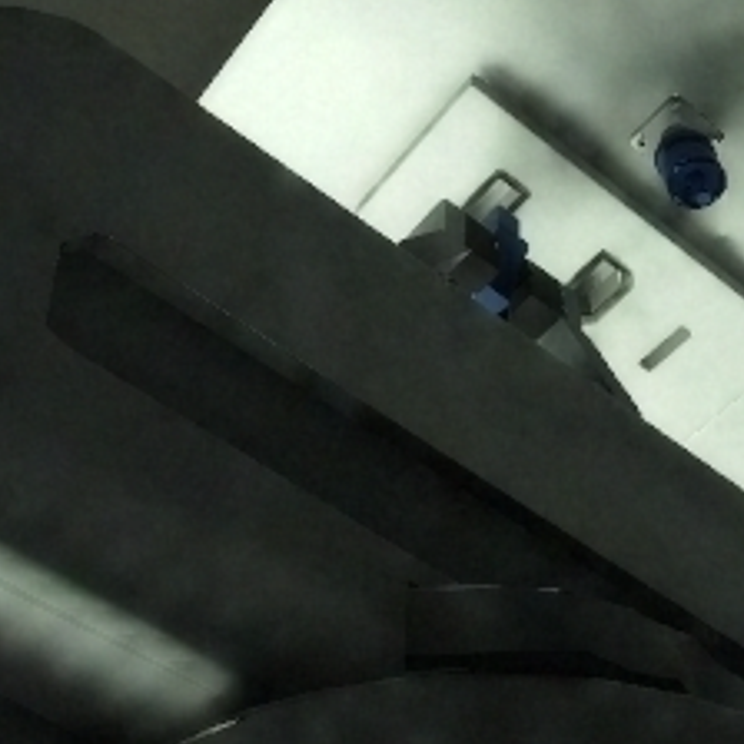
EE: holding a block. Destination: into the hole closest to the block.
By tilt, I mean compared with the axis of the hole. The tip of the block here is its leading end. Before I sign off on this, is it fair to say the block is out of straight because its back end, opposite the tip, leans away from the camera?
Yes
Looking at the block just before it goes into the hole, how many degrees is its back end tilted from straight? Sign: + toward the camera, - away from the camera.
-3.7°
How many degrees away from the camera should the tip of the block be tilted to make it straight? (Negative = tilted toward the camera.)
3.7°
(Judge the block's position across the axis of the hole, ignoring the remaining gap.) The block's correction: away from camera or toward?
Away from the camera.
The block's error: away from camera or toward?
Toward the camera.
